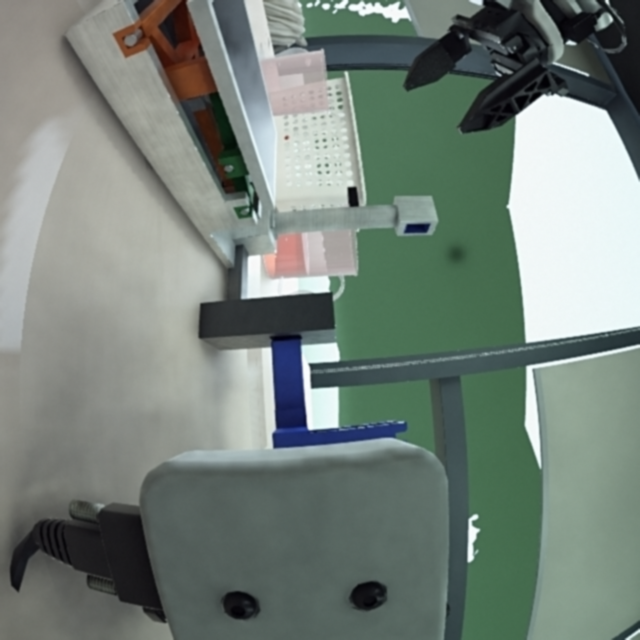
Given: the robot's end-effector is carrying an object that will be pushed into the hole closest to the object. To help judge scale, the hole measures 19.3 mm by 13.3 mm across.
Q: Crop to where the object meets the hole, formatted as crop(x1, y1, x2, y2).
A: crop(200, 300, 360, 460)
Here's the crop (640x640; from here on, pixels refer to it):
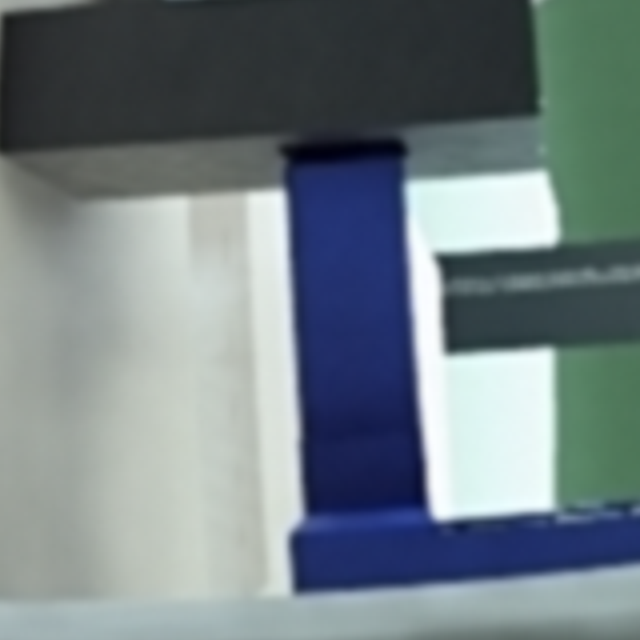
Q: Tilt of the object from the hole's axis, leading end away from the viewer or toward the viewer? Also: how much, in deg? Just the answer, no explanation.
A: toward, 1.5 deg
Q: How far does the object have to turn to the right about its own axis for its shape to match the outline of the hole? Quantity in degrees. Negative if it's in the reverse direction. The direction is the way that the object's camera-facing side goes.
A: -7.4
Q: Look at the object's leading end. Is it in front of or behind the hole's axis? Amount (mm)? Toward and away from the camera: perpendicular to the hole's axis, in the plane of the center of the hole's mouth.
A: Unclear from this view: somewhere between 4.0 mm in front and 7.0 mm behind. I'd look again from closer, or from another side.
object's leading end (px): (344, 164)
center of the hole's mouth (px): (344, 152)
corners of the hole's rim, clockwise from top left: (273, 146), (401, 137), (411, 157), (291, 165)
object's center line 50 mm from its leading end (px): (366, 494)
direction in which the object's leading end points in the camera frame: [-0.08, -0.96, 0.26]
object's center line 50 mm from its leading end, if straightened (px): (358, 495)
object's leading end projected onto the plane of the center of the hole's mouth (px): (344, 152)
